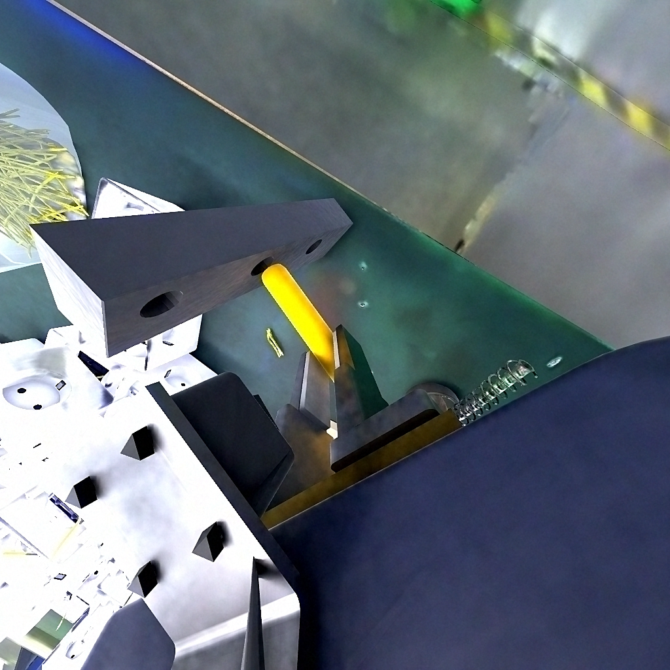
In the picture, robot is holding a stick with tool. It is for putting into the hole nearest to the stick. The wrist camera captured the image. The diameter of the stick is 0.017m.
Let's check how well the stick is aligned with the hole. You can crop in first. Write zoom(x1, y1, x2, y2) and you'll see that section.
zoom(240, 230, 370, 360)
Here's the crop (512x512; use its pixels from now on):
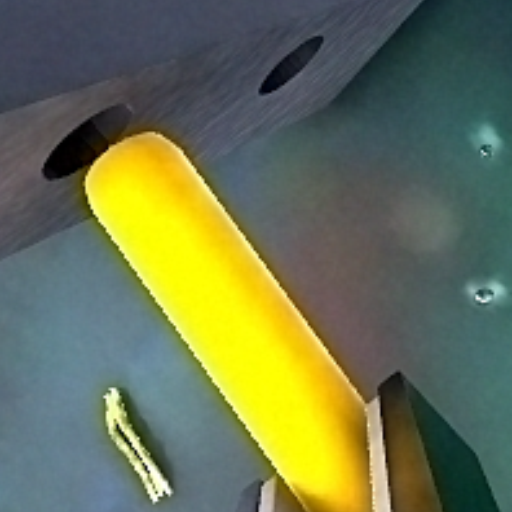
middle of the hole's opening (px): (88, 142)
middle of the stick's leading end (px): (126, 165)
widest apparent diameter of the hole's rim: 113 px
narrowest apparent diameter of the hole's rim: 36 px
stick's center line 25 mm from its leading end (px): (214, 287)
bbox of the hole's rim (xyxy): [41, 103, 132, 180]
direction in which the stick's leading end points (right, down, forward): [-0.59, -0.80, 0.09]
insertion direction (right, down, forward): [-0.64, -0.76, -0.11]

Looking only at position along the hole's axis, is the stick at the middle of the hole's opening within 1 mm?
no
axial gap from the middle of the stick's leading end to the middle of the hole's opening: 6.4 mm
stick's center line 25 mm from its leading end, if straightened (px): (227, 285)
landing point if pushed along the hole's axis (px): (99, 133)

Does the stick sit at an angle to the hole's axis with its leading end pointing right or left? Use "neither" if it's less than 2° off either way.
right

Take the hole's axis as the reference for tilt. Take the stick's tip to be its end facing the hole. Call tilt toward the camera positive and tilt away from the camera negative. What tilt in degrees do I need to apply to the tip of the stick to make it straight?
+11.3°

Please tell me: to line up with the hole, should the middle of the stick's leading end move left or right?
left
